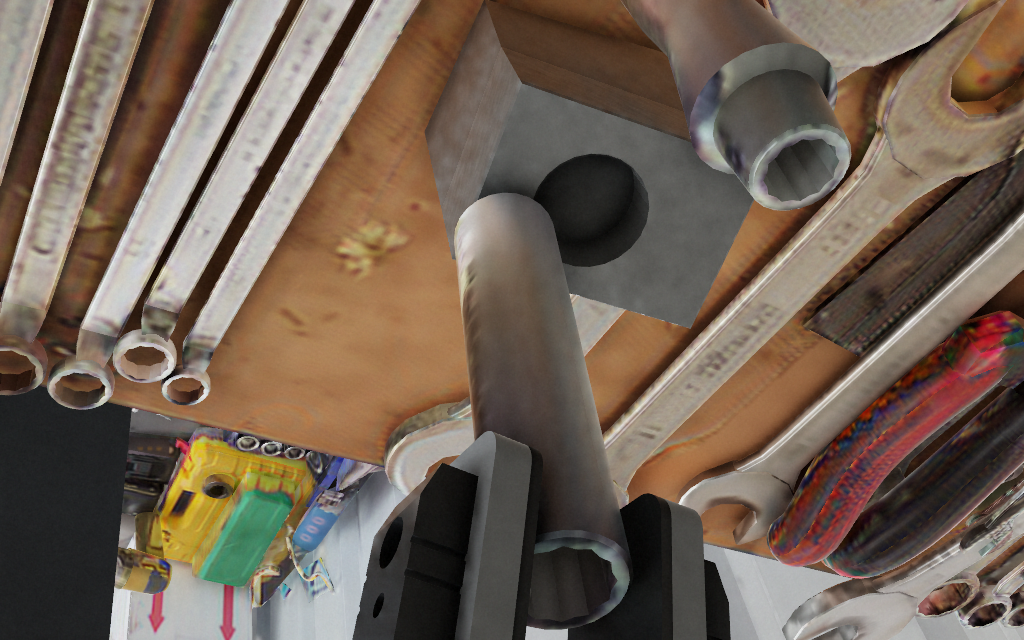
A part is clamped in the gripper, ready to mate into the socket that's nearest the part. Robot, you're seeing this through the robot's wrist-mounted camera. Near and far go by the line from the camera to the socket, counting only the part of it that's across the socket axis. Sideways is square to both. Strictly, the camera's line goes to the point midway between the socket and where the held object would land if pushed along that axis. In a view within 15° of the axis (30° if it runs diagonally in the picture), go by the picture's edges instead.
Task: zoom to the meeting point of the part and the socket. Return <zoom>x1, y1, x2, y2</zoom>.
<zoom>250, 0, 780, 530</zoom>
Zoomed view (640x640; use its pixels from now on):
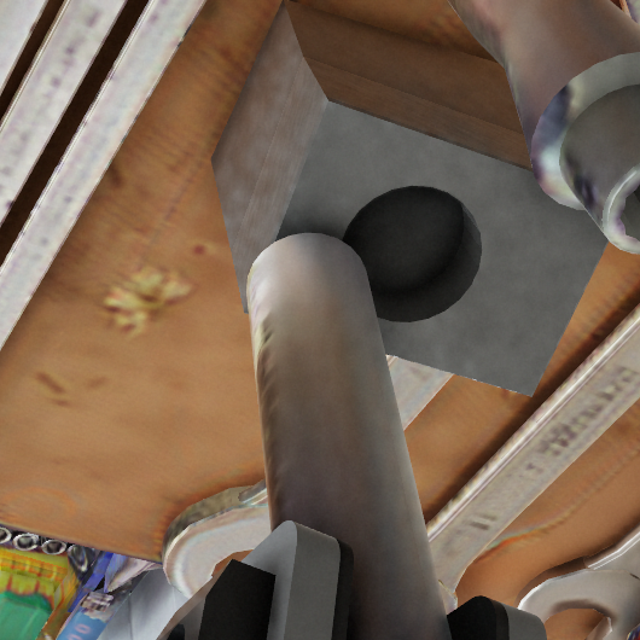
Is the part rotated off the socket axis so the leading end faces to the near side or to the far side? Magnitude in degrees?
Near side, 6 deg
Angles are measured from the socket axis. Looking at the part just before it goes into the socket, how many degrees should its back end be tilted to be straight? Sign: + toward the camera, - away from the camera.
+6°
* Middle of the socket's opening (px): (410, 255)
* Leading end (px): (307, 287)
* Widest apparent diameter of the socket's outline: 147 px
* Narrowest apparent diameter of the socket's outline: 132 px
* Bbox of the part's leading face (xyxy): [246, 232, 368, 338]
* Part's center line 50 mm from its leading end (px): (339, 480)
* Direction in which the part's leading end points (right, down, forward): [-0.09, -0.56, 0.82]
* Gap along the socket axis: 1.5 mm
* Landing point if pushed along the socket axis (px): (306, 283)
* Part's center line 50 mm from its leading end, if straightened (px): (358, 439)
